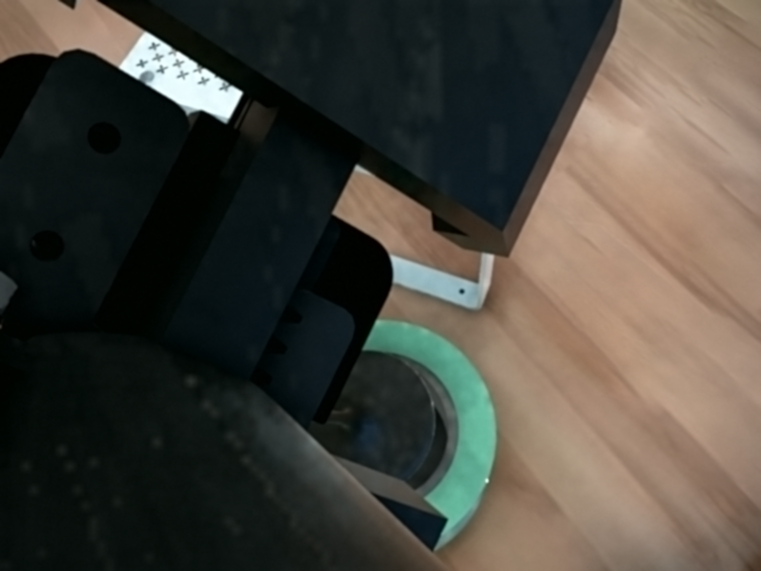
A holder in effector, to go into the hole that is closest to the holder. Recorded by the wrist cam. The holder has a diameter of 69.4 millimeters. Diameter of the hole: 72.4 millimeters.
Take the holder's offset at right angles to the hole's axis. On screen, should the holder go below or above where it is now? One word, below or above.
below

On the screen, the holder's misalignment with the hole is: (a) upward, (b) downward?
(a) upward

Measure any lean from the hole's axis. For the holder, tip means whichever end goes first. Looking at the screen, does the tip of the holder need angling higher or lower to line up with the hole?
Lower

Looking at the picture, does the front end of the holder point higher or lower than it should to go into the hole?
higher

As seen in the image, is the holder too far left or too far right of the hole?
Too far left

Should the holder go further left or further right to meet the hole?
right

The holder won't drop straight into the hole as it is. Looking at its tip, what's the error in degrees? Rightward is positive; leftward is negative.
+11°
